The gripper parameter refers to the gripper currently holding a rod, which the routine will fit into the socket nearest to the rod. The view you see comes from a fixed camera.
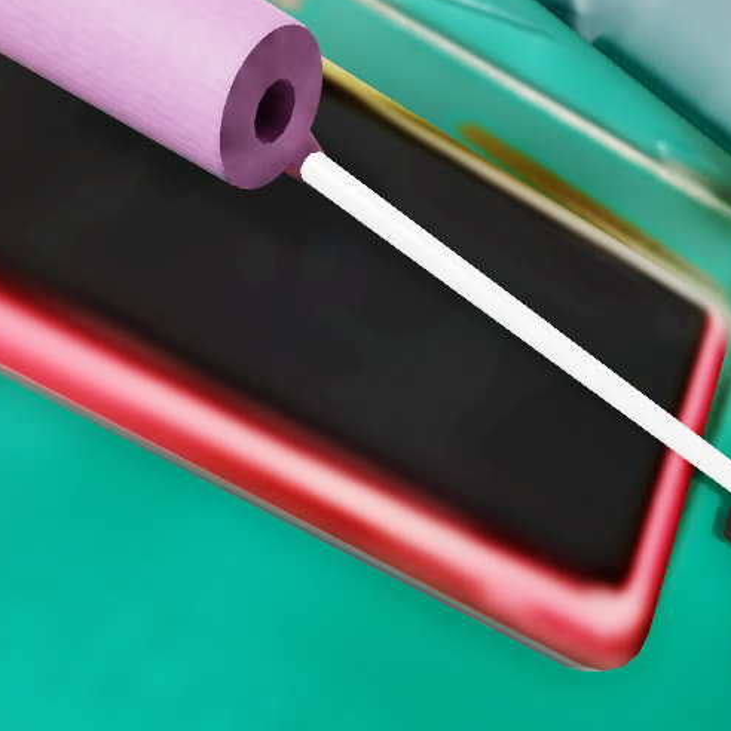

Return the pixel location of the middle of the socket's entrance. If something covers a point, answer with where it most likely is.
[275, 112]

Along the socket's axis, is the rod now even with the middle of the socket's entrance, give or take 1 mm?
no

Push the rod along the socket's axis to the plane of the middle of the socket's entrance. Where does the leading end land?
[287, 151]

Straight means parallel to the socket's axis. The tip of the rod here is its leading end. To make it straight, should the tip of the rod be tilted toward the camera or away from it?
The tip should be tilted 6° away from the camera.

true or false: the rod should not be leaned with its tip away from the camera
false

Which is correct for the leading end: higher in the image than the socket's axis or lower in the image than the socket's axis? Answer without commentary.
lower

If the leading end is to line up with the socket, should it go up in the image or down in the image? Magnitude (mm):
up, 3.7 mm

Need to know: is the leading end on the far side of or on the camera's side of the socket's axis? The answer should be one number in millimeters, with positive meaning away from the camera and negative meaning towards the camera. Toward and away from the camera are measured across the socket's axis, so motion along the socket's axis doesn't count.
7.3

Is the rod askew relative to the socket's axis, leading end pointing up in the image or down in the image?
up

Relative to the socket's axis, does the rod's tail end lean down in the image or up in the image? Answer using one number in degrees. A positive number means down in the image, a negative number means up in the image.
7

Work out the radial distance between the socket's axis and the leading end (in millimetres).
8.1 mm
